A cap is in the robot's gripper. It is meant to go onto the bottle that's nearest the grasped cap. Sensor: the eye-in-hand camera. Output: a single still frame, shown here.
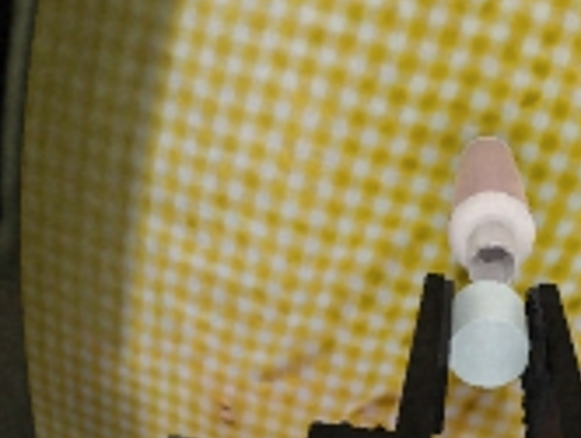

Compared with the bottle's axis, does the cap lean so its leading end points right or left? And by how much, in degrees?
left, 1 degree

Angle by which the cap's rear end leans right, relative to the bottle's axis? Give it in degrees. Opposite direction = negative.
+1

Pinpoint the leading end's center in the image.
(486, 313)

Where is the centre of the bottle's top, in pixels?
(493, 266)

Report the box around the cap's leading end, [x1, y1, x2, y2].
[449, 280, 524, 345]

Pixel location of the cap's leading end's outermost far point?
(487, 345)

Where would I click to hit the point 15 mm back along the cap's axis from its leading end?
(488, 336)

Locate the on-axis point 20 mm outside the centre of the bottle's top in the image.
(494, 290)

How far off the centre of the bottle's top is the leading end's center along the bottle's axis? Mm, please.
Hard to tell at this size: about 6 to 31 mm. A closer look would help.

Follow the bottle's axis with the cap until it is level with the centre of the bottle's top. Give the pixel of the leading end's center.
(486, 277)

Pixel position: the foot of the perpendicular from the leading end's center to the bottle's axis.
(494, 301)
